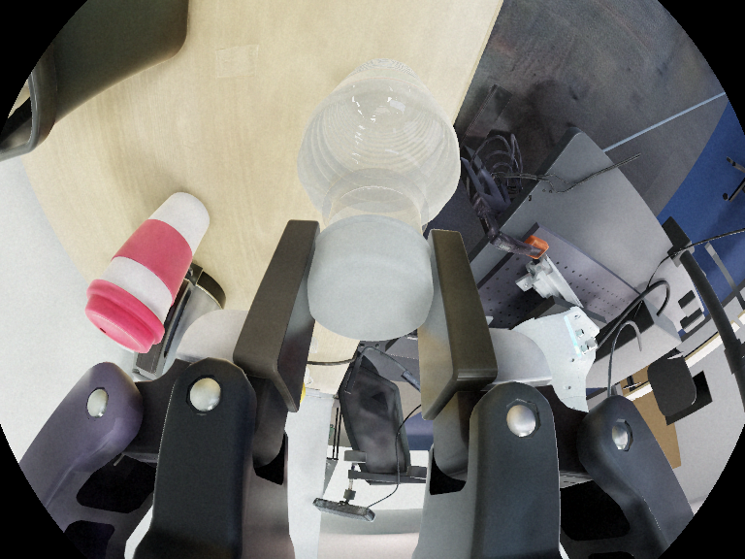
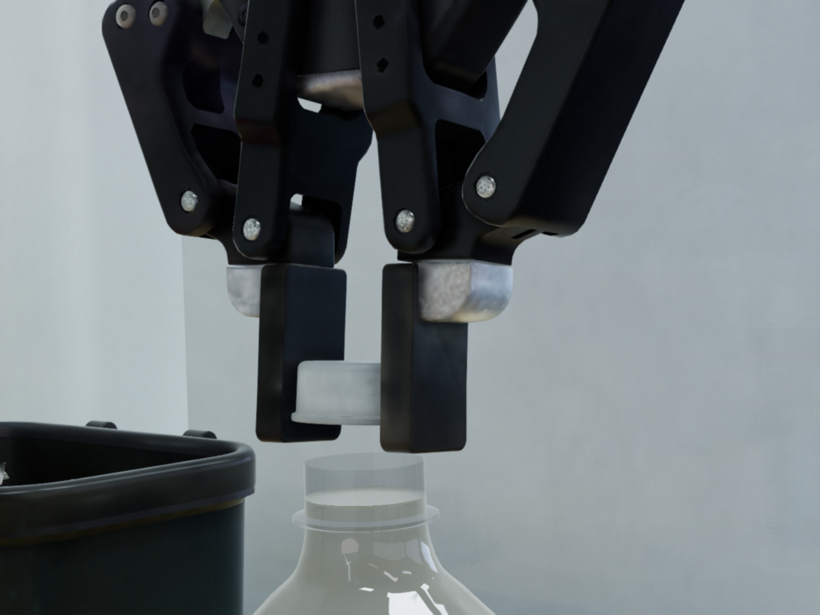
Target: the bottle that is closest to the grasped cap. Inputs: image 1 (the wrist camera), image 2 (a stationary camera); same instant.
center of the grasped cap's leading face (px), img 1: (371, 267)
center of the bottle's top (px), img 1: (374, 225)
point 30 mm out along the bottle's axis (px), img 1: (368, 319)
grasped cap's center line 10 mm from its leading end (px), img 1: (368, 299)
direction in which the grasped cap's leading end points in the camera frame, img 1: [0.04, -0.71, 0.70]
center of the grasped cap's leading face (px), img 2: (361, 421)
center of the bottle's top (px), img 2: (365, 495)
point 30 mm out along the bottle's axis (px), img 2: (360, 352)
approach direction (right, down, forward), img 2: [0.03, 1.00, 0.04]
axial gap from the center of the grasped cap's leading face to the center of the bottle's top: 0.0156 m
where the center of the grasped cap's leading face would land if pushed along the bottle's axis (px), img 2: (364, 495)
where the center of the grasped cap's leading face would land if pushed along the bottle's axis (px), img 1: (373, 225)
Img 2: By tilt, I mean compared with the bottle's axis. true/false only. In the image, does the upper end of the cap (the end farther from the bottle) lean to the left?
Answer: false
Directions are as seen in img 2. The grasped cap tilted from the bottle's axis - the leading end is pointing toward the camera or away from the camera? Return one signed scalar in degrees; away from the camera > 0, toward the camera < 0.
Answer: -3
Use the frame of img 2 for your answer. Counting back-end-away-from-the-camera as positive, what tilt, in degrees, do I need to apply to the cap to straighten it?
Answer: -3 degrees
